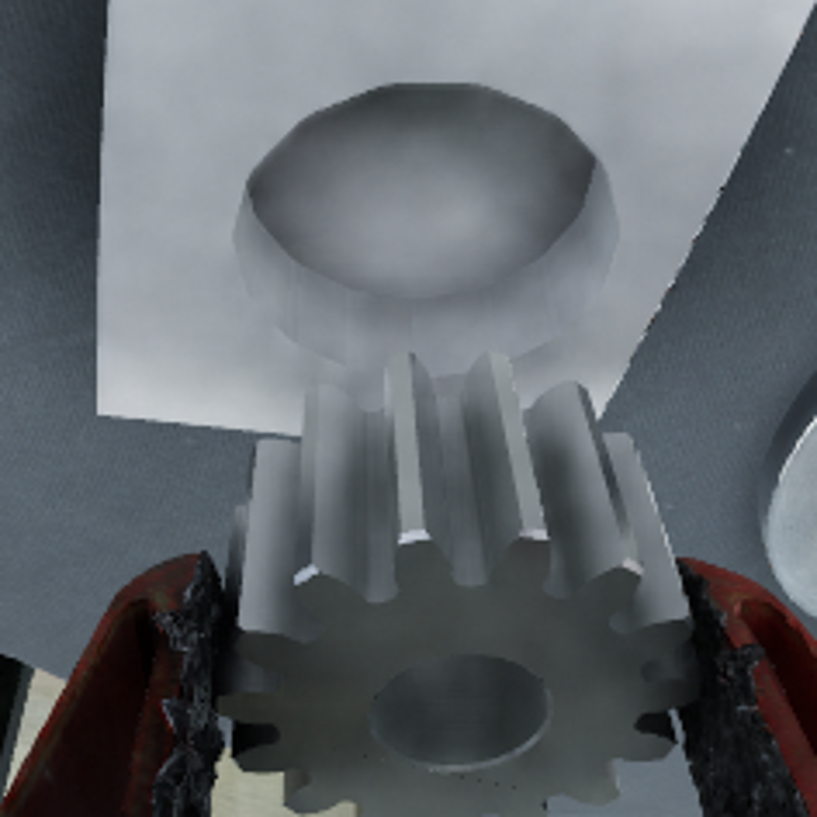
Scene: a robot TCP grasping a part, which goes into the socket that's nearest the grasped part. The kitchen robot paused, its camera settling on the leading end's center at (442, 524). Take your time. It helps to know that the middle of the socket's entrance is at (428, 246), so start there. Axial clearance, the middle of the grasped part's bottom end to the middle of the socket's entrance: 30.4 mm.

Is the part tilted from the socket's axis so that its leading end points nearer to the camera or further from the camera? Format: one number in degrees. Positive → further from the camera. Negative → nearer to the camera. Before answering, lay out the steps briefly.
If it were straight, the part would be seen about 55° from end-on
It's seen about 41° from end-on
Its tail end leans 55 - 41 = 14° nearer to the camera, so its leading end points further from the camera
Answer: 14

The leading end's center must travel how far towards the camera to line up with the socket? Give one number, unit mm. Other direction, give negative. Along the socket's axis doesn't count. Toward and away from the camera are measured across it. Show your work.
Leading end at (442, 524), socket at (428, 246)
Gap along the axis ≈ 30.4 mm
Pushed straight in, it lands at (426, 318)
Its miss has a component of 71.6 px further from the camera
Scale that way ≈ 6.35 px/mm
Offset = 71.6 / 6.35 = 11.3 mm
Answer: 11.3

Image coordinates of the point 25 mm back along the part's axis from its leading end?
(461, 716)

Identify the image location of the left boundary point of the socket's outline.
(236, 264)

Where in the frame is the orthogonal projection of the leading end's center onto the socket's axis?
(446, 454)
